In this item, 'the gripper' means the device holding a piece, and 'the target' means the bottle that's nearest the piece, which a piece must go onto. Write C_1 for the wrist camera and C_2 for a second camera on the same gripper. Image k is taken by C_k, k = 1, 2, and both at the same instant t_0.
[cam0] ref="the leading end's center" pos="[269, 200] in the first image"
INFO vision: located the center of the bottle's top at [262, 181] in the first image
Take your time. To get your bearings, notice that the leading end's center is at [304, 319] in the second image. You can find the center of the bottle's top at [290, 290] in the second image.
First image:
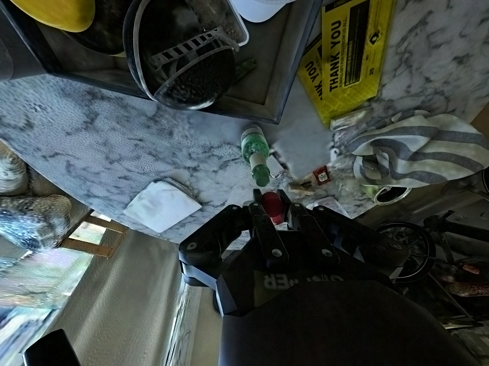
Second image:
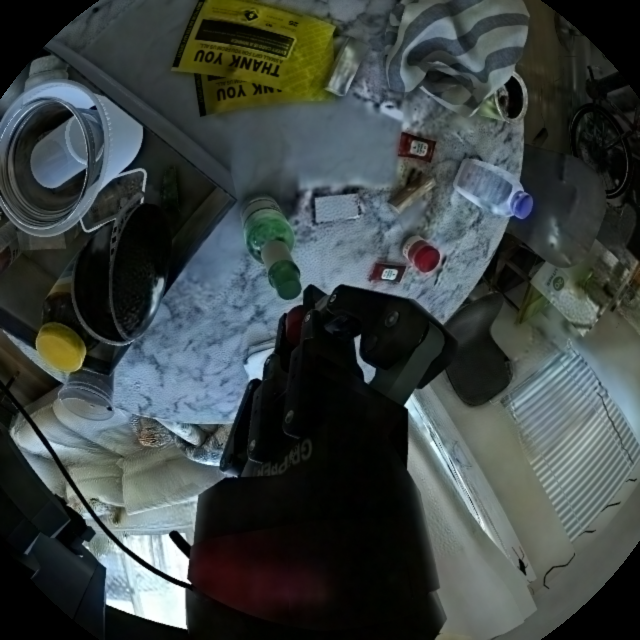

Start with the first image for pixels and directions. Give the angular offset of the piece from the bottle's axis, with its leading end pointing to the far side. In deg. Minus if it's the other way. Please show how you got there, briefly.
Leading end at [269, 200]
10 mm back along its center line: [271, 205]
If it were straight, that would be at [271, 207]
The difference has a component of 1.5 px to the near side
At about 0.63 px/mm, that's 1.5 / 0.63 = 2.4 mm
Its back end leans asin(2.4 / 10) = 14° that way, so its leading end points to the far side
=> 14
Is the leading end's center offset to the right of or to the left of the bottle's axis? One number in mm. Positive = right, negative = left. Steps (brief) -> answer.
Leading end at [269, 200], bottle at [262, 181]
Gap along the axis ≈ 34.4 mm
Pushed straight on, it lands at [264, 181]
Its miss has a component of 1.8 px right
Scale that way ≈ 0.78 px/mm
Offset = 1.8 / 0.78 = 2.3 mm
=> 2.3
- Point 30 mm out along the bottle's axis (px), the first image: [266, 198]
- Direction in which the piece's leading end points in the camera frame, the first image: [0.00, -0.43, 0.90]
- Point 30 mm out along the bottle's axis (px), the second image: [300, 317]
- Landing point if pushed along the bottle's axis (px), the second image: [291, 287]
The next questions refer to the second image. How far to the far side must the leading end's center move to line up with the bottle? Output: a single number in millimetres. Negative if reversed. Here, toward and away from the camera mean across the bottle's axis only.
1.6
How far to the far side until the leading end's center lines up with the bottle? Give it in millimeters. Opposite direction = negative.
1.6
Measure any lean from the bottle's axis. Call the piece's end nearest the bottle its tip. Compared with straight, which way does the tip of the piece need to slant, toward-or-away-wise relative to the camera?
Toward the camera
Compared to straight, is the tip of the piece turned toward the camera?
No
